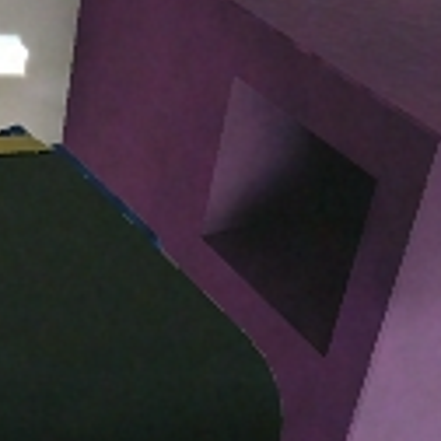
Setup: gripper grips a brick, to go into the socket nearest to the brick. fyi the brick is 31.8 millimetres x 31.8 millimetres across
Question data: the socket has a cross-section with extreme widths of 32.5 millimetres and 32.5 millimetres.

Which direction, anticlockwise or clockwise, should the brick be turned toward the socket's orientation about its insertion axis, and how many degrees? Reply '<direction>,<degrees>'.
anticlockwise,5
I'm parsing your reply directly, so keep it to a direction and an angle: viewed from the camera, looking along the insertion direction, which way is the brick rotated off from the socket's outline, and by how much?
clockwise 5°
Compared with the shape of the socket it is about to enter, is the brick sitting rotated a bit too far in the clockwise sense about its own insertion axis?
Yes
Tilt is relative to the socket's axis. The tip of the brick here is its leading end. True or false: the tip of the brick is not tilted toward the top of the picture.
False
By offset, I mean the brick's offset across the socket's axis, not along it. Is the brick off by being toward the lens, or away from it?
Away from the lens, 4.8 mm.
